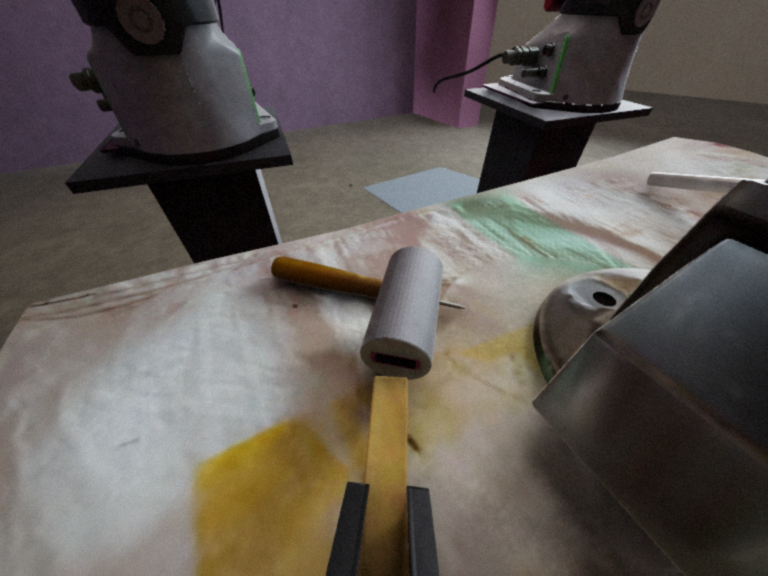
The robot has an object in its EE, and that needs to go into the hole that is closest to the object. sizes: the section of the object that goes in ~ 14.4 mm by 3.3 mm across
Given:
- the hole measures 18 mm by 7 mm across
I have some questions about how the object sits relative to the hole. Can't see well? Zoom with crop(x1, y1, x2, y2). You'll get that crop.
crop(240, 320, 480, 560)
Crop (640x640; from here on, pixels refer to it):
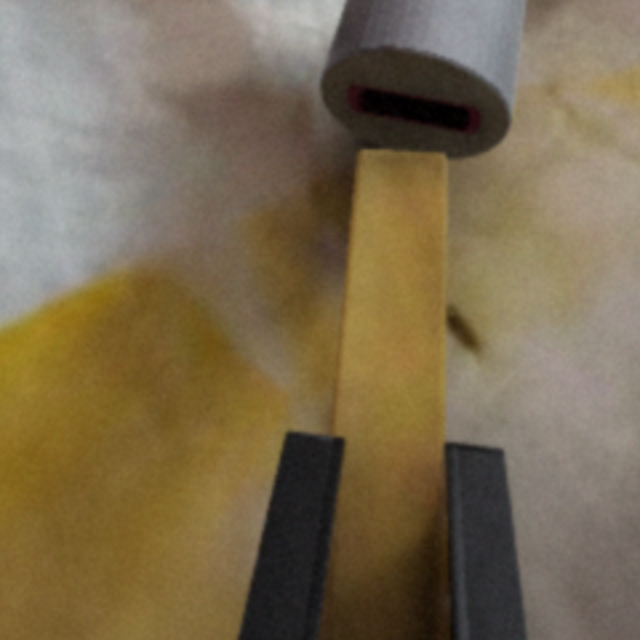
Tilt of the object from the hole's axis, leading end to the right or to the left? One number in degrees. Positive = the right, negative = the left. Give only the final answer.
-9
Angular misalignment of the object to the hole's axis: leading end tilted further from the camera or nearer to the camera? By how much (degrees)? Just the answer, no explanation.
8° nearer
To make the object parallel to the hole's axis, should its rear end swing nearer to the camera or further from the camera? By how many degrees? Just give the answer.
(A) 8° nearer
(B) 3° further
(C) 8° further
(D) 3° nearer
A
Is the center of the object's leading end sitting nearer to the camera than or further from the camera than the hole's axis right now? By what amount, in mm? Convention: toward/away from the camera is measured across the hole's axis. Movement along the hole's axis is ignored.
1.9 mm nearer
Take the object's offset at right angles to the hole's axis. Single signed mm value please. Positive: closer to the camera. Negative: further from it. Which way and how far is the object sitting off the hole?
1.9
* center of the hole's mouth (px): [412, 109]
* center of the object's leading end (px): [402, 152]
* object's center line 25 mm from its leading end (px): [392, 339]
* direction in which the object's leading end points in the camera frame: [0.07, -0.80, 0.59]
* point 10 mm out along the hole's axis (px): [400, 166]
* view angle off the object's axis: 70°
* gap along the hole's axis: 8.6 mm
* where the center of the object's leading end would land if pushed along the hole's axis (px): [413, 103]
